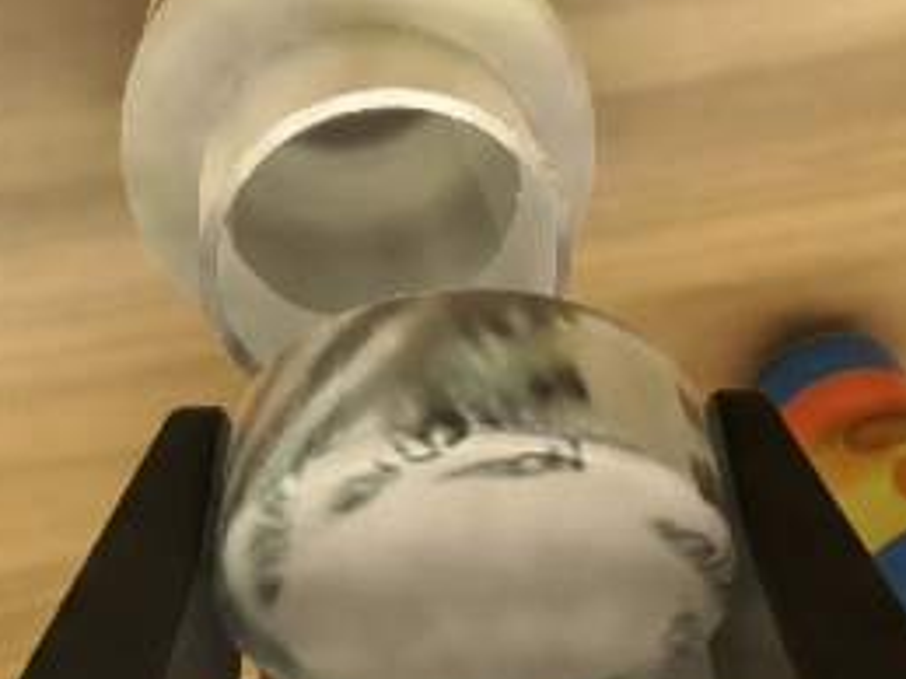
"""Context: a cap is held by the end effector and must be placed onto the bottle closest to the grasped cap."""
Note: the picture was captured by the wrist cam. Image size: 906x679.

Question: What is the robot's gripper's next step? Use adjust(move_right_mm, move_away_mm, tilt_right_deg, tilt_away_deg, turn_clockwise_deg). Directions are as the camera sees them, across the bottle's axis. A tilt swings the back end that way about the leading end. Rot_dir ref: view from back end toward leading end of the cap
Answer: adjust(-2.7, -14.2, 9, -9, 0)
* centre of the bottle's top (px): (391,272)
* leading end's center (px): (467,448)
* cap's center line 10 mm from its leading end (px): (471,544)
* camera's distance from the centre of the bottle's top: 9.0 cm
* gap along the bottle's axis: 7.2 mm
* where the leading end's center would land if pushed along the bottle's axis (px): (454,399)
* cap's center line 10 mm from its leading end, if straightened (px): (489,527)
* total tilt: 13 degrees
